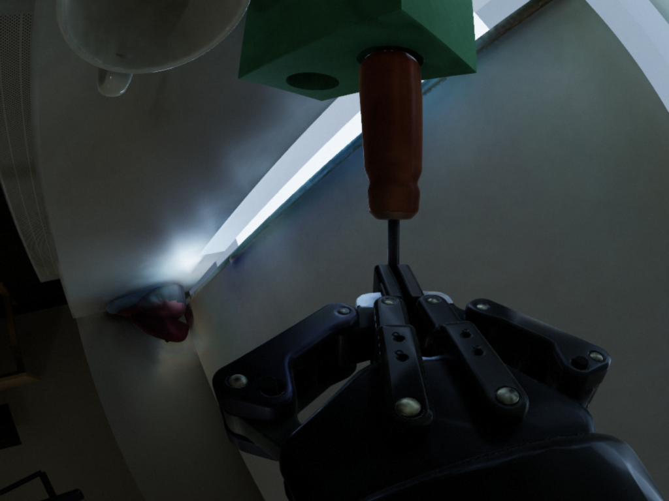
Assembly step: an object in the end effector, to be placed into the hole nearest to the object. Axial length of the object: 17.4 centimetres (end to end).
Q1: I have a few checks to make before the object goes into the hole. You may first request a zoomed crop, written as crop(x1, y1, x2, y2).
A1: crop(260, 0, 560, 300)
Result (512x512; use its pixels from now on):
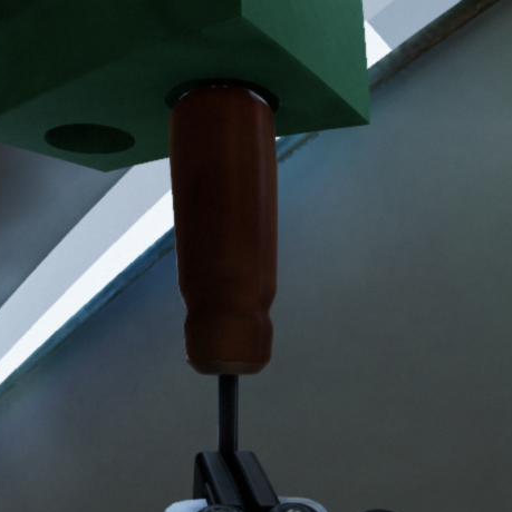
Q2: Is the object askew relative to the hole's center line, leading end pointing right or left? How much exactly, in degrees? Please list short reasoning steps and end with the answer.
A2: Leading end at [220, 106]
50 mm back along its center line: [226, 253]
If it were straight, that would be at [215, 255]
The difference has a component of 11.4 px right
At about 3.32 px/mm, that's 11.4 / 3.32 = 3.4 mm
Its rear end leans asin(3.4 / 50) = 4° that way, so its leading end points left
=> left, 4 degrees
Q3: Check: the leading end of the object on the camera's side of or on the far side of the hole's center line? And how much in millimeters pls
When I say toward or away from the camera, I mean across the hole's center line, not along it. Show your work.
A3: Leading end at [220, 106], hole at [222, 102]
Gap along the axis ≈ 4.0 mm
Pushed straight in, it lands at [220, 95]
Its miss has a component of 6.5 px towards the camera
Scale that way ≈ 1.21 px/mm
Offset = 6.5 / 1.21 = 5.4 mm
=> camera's side, 5.4 mm
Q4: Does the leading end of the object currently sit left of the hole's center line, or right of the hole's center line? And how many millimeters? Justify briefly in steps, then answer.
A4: Leading end at [220, 106], hole at [222, 102]
Gap along the axis ≈ 4.0 mm
Pushed straight in, it lands at [220, 95]
Its miss has a component of 1.6 px left
Scale that way ≈ 3.09 px/mm
Offset = 1.6 / 3.09 = 0.5 mm
=> left, 0.5 mm
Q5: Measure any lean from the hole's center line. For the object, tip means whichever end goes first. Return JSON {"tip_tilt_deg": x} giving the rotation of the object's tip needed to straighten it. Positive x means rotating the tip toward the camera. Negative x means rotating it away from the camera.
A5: {"tip_tilt_deg": 5}
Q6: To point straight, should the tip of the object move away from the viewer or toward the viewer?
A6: toward
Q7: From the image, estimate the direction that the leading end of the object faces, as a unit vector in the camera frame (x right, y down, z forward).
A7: [0.00, -1.00, -0.04]
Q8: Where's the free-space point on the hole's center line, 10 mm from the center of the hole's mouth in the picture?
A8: [221, 129]
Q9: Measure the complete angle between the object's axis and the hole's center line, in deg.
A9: 7 degrees
